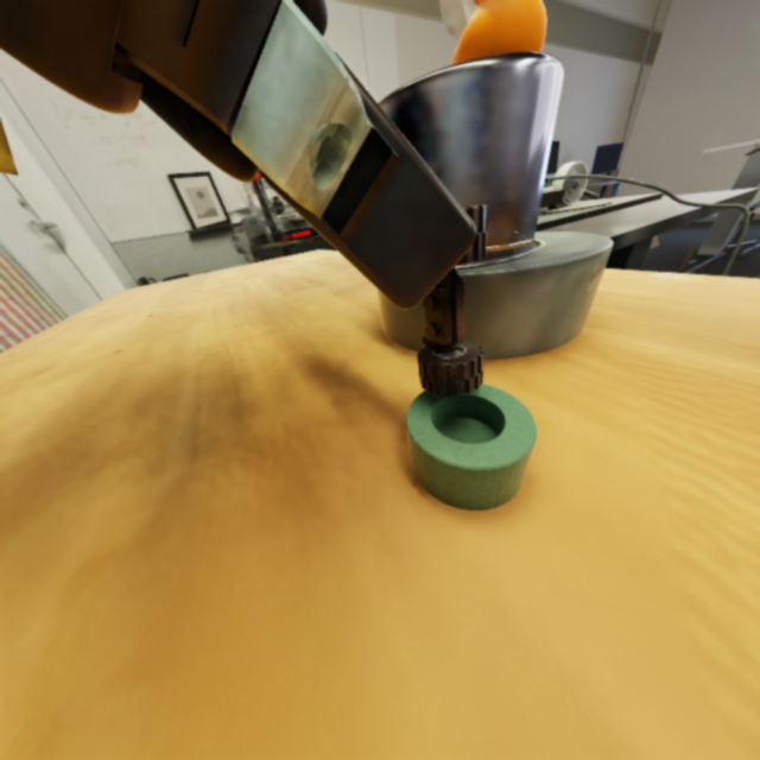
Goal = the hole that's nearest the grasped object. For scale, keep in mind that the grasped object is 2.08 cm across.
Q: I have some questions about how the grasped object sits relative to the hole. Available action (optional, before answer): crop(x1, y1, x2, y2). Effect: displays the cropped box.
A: crop(340, 190, 600, 450)
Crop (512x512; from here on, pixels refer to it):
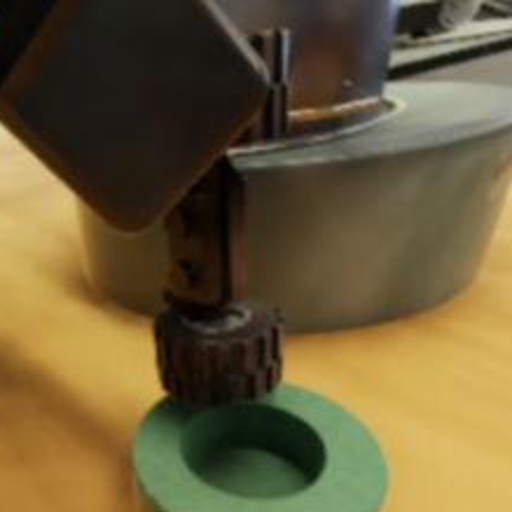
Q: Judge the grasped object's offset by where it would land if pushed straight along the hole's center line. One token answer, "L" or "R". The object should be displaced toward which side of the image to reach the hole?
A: R
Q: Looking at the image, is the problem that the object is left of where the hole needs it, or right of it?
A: It's left of it.
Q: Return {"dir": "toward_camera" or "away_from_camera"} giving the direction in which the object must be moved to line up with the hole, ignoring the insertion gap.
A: {"dir": "toward_camera"}
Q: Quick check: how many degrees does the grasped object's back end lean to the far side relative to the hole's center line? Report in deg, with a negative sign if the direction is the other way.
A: 4
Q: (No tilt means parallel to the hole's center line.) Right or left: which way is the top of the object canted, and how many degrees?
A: Left, 4 degrees
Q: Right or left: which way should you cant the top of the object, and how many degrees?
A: Right, 4 degrees
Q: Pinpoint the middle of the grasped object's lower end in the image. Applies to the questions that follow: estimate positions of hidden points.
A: (218, 376)
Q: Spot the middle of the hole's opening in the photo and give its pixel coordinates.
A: (249, 445)
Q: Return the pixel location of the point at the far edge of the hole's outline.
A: (250, 402)
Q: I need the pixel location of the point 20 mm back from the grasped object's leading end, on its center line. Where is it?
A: (212, 266)
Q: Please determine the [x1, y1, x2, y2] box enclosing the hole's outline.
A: [179, 402, 326, 499]
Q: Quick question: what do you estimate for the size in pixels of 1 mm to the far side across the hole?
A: 4.3
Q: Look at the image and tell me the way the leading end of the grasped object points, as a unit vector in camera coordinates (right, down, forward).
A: [0.18, 0.86, 0.48]
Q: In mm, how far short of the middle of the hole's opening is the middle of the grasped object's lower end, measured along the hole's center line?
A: 4.4 mm
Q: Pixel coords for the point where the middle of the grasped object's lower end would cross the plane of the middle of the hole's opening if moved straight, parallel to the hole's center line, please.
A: (217, 396)
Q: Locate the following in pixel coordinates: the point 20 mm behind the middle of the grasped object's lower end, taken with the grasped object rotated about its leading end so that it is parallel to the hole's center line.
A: (221, 269)
